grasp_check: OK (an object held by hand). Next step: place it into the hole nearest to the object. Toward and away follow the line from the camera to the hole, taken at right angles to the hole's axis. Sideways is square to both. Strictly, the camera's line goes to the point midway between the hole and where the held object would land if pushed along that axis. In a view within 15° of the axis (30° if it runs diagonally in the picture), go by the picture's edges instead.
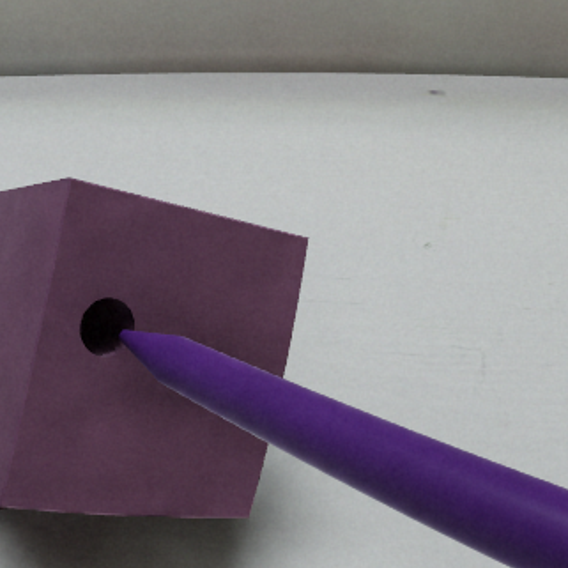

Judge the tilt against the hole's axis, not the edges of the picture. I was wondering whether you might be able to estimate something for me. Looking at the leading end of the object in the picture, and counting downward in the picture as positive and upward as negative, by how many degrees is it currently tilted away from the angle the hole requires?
-5°
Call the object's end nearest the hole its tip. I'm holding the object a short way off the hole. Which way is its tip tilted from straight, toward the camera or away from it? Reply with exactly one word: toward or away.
toward
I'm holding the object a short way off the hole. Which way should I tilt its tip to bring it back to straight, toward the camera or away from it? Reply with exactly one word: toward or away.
away
